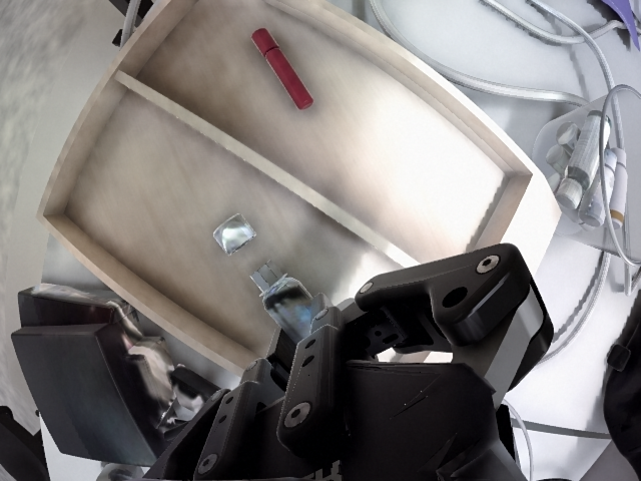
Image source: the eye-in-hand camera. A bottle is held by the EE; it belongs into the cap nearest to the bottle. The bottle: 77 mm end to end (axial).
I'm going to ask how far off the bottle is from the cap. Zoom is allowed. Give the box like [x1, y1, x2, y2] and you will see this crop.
[180, 180, 340, 340]
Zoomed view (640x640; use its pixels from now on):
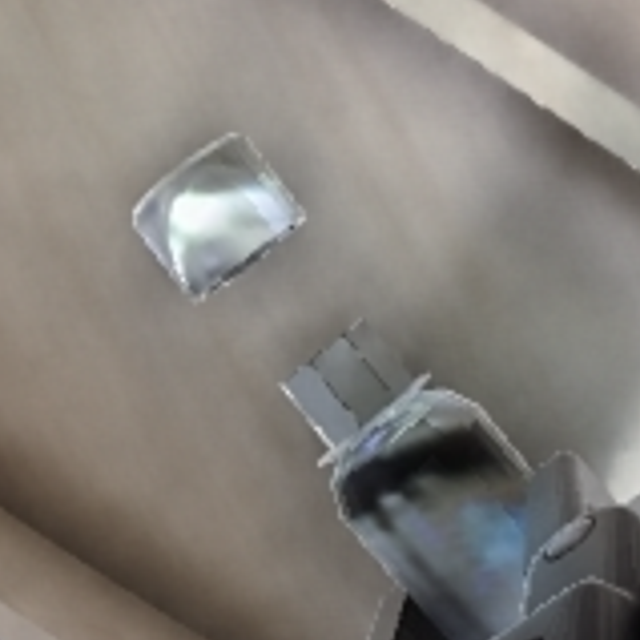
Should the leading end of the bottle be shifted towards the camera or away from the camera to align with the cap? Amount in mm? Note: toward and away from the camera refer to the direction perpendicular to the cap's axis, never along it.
Can't tell exactly from this view: probably between 4.0 mm towards and 27.0 mm away. A closer look or another angle would help.
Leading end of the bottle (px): (321, 351)
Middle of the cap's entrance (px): (250, 259)
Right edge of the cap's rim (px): (298, 222)
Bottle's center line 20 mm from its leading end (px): (426, 479)
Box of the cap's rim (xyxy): [202, 222, 298, 297]
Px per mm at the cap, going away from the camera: 0.5
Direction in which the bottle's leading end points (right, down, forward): [-0.62, -0.78, -0.06]
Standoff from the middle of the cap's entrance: 14.2 mm
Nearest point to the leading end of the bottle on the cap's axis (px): (321, 351)
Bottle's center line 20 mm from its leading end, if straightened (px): (424, 479)
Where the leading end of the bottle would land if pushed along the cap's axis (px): (249, 259)
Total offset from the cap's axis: 2.0 mm
